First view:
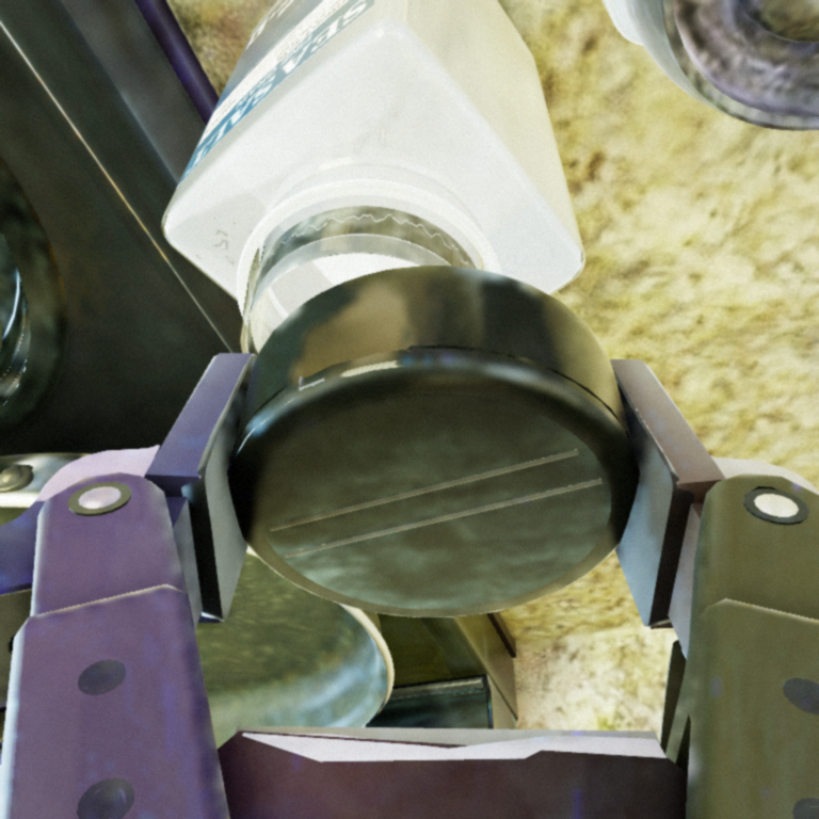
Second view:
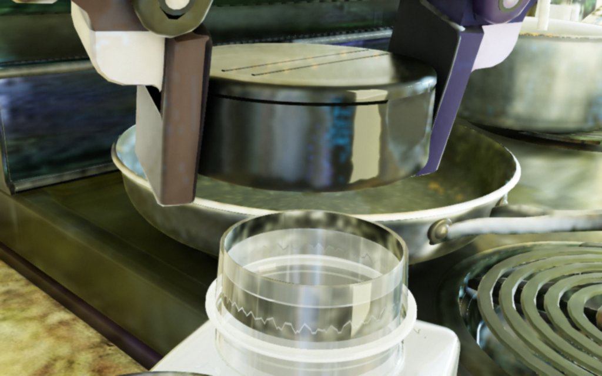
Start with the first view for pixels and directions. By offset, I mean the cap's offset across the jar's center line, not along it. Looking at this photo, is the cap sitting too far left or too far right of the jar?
It's sitting too far right.
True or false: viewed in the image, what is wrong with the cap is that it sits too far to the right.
True
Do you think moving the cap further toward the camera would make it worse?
Yes
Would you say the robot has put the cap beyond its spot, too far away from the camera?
No
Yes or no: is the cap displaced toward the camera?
Yes
